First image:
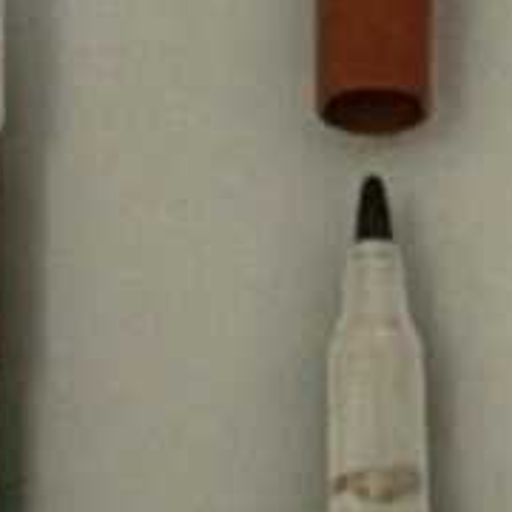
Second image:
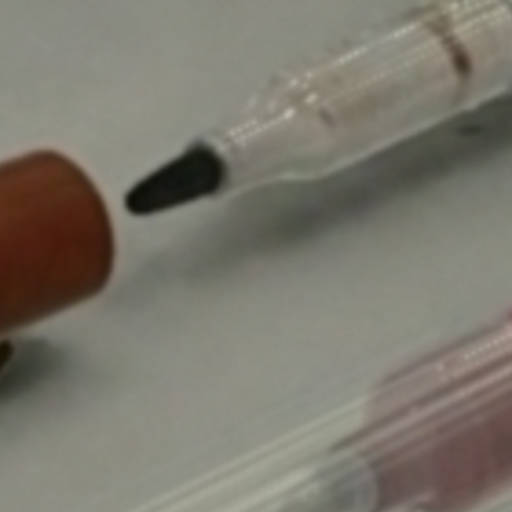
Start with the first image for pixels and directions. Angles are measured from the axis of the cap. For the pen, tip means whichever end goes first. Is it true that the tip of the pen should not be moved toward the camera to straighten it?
No
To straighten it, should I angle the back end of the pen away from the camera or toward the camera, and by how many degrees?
Away from the camera, 3 degrees
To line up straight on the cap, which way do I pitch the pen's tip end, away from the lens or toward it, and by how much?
Toward the lens, 3°
